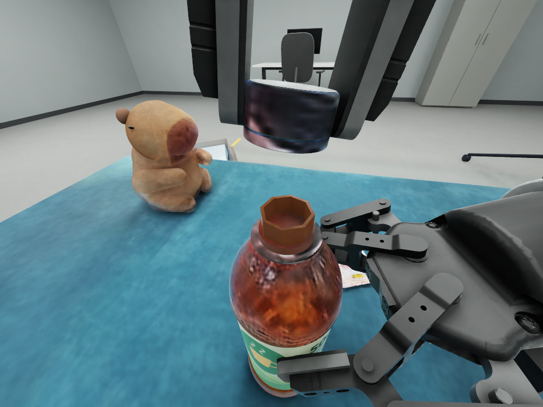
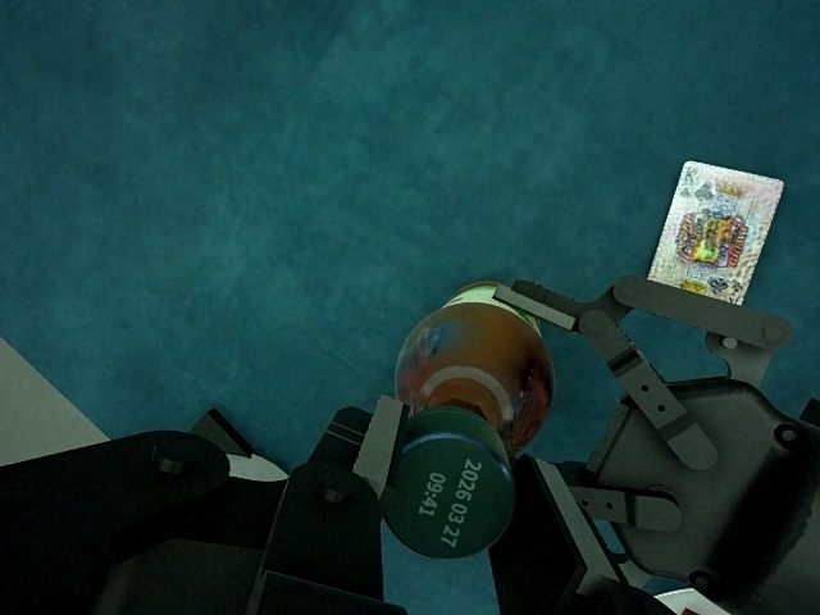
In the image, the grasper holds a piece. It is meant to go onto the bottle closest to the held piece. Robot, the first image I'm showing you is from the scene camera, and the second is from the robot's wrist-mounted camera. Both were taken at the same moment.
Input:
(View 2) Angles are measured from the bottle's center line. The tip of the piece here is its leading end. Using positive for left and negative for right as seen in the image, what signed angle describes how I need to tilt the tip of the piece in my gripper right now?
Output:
-8°
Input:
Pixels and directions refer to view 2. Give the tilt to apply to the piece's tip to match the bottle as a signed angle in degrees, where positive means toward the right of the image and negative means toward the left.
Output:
+8°
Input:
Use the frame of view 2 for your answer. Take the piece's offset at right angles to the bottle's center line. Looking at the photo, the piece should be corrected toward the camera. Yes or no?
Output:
No
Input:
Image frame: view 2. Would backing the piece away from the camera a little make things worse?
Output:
No
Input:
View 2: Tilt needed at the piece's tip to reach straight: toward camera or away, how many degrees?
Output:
Toward, 2°
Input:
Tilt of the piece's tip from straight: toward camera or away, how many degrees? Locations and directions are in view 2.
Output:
Away, 2°
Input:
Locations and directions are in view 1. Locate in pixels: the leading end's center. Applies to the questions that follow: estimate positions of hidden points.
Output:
(285, 138)
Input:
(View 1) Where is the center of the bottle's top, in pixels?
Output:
(286, 210)
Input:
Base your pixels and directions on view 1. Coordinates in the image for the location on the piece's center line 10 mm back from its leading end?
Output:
(290, 105)
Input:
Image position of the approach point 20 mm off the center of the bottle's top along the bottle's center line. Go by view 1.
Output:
(288, 167)
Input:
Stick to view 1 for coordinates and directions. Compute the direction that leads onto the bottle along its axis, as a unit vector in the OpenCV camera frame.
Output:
[0.02, 0.78, 0.62]
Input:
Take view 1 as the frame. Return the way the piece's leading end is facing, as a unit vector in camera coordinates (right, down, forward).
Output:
[-0.11, 0.81, 0.57]
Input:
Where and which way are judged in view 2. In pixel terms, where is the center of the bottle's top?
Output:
(457, 430)
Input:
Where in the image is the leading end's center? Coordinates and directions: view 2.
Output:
(445, 464)
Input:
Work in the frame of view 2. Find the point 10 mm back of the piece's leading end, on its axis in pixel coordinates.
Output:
(446, 485)
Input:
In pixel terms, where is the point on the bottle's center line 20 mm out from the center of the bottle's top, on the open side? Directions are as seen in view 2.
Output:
(449, 459)
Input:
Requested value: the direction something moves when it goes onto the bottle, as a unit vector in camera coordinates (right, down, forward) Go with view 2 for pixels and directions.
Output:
[0.21, -0.12, 0.97]
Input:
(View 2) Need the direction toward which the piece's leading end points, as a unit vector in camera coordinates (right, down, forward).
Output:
[0.07, -0.11, 0.99]
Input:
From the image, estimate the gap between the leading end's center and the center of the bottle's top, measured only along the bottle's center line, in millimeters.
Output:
30
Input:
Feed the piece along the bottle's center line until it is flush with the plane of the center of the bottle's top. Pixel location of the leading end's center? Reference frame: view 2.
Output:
(458, 419)
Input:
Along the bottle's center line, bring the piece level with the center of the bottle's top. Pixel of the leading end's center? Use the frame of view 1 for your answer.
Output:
(283, 205)
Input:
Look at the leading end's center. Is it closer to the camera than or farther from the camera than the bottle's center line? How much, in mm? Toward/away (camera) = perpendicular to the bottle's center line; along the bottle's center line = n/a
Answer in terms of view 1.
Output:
3 mm farther
